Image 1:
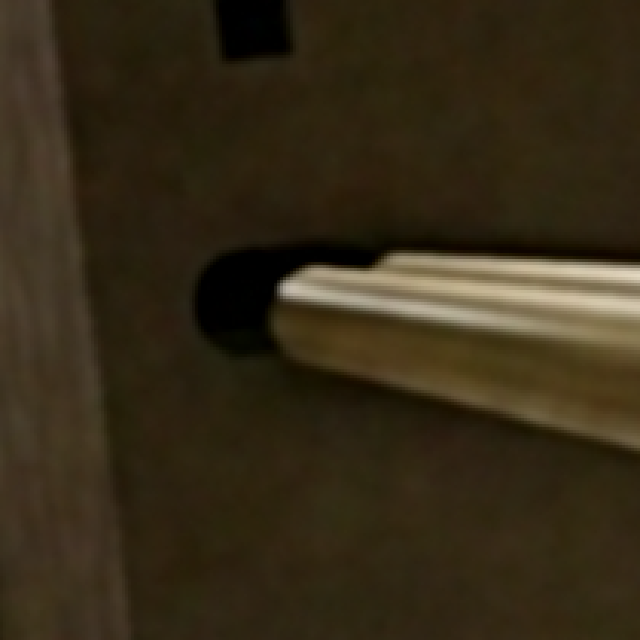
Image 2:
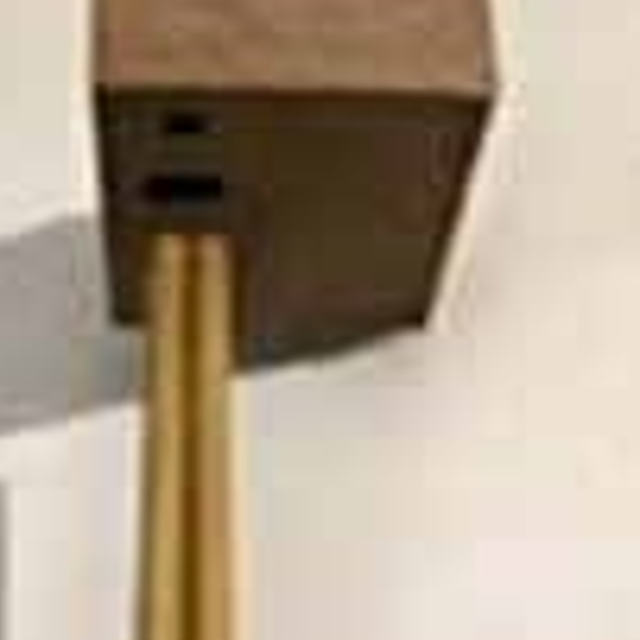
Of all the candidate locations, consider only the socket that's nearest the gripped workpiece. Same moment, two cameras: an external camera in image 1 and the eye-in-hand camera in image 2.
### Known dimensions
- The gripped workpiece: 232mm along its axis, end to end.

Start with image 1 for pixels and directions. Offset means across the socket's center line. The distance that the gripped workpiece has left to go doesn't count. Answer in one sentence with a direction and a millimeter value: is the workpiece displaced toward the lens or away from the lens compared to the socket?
It is displaced 0.8 mm away from the lens.
